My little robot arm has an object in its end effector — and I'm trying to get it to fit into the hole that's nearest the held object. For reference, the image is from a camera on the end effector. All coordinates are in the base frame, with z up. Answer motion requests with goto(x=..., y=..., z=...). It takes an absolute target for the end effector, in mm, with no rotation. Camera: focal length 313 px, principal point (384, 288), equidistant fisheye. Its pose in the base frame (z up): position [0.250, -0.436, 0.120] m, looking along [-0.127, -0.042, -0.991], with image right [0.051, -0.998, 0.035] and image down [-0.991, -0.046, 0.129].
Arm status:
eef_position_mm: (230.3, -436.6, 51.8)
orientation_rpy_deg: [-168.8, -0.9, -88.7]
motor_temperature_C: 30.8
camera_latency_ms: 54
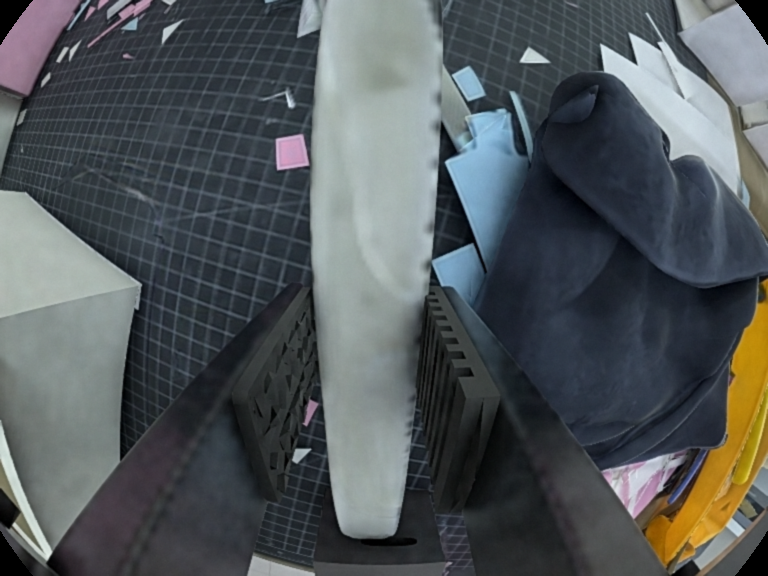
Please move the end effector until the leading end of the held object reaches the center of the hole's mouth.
goto(x=226.8, y=-446.0, z=51.8)
